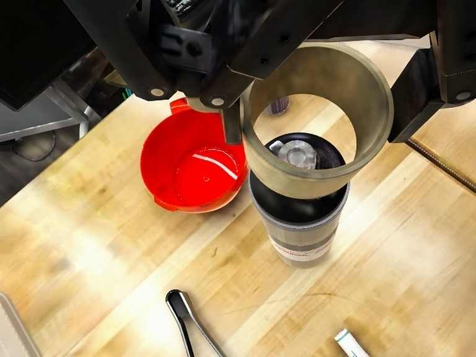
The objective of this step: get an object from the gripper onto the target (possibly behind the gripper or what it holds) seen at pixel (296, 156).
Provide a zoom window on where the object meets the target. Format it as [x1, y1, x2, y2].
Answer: [200, 10, 420, 230]
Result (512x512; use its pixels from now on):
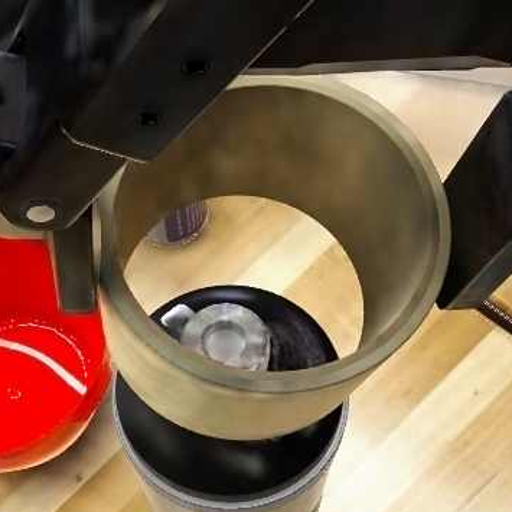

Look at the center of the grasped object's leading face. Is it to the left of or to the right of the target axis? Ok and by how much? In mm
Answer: 4.0 mm right

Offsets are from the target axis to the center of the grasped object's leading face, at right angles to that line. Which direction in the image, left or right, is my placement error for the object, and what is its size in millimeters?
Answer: Right, 4.0 mm

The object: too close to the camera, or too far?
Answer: Too close

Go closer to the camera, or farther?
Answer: Farther.

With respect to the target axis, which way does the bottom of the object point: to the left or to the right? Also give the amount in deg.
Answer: 6.4 degrees left

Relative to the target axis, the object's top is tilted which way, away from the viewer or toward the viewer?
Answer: Toward

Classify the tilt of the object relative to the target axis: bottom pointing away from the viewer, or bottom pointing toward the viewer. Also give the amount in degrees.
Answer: 7.2 degrees away

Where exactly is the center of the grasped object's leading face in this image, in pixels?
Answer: (239, 306)

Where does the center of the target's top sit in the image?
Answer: (224, 341)

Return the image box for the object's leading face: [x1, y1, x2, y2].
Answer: [101, 181, 380, 440]

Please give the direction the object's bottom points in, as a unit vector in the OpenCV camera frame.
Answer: [0.06, 0.24, 0.97]

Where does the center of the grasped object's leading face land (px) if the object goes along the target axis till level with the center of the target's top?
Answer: (240, 352)

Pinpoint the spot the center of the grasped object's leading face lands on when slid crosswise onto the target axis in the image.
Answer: (221, 293)

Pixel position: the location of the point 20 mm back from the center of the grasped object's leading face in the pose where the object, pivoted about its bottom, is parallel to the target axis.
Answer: (238, 263)
